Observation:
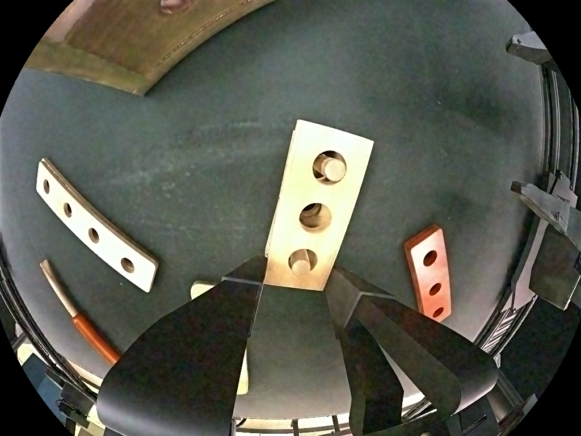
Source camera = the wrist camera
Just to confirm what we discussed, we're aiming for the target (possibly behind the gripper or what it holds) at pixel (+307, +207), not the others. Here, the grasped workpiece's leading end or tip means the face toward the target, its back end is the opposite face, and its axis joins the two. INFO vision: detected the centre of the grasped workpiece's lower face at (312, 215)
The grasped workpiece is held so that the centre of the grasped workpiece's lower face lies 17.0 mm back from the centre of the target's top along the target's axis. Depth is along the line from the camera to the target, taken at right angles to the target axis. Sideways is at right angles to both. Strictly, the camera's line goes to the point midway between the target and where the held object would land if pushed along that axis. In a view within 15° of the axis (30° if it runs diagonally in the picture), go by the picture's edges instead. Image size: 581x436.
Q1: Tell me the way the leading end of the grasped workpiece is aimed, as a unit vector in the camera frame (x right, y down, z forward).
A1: [-0.07, -0.39, 0.92]
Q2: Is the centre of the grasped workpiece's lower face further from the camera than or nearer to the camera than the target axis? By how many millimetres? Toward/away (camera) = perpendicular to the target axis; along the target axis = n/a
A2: Nearer, 2 mm
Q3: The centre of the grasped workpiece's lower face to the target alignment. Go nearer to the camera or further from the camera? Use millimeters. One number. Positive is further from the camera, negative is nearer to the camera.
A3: 2
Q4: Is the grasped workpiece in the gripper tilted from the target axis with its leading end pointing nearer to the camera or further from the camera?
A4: Nearer
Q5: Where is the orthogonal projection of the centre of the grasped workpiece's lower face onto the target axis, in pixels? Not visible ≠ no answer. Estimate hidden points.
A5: (313, 219)
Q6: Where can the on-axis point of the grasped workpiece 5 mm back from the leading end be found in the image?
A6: (314, 220)
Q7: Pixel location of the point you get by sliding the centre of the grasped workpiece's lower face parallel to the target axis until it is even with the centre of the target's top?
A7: (306, 203)
